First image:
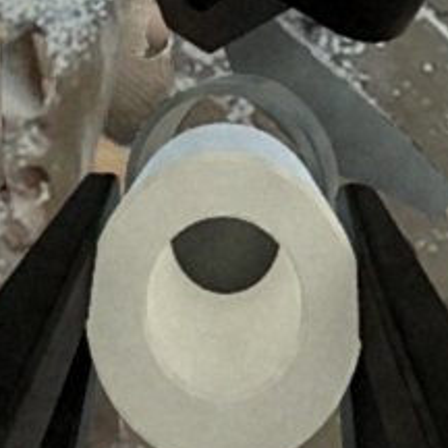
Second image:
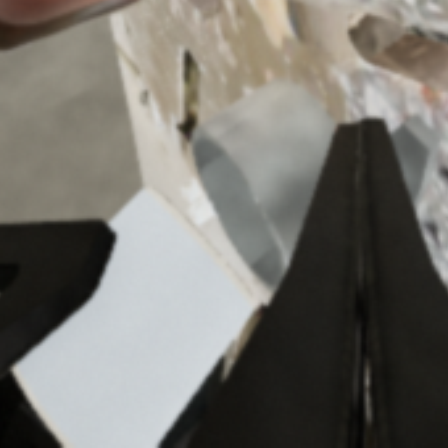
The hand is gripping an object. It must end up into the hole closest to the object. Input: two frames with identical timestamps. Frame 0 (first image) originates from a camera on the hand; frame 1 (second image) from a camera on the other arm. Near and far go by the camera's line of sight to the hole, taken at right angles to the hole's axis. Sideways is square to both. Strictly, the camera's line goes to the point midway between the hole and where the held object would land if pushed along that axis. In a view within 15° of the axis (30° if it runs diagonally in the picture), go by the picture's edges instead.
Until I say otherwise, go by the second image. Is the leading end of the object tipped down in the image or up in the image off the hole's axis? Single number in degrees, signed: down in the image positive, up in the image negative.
-13.8
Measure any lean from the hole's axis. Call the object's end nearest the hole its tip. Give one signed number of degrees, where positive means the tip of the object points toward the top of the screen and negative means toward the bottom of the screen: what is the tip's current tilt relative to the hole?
13.8
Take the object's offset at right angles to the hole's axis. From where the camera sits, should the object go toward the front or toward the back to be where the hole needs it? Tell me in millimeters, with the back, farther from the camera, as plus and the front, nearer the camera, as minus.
-5 mm
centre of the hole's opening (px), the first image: (220, 192)
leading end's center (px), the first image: (225, 228)
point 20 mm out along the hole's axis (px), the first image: (186, 224)
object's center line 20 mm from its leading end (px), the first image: (224, 269)
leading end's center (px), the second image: (201, 241)
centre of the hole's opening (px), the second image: (235, 209)
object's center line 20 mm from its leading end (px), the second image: (122, 335)
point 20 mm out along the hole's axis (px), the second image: (148, 276)
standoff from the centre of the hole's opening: 8 mm
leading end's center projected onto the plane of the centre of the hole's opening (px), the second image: (233, 217)
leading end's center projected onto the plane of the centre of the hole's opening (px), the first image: (236, 215)
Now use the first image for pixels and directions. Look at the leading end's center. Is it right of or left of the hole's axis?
right
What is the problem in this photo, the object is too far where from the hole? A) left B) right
B
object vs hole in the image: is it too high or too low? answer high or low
low
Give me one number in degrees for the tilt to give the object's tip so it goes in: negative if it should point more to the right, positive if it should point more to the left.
-14.8°
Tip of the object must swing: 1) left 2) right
2
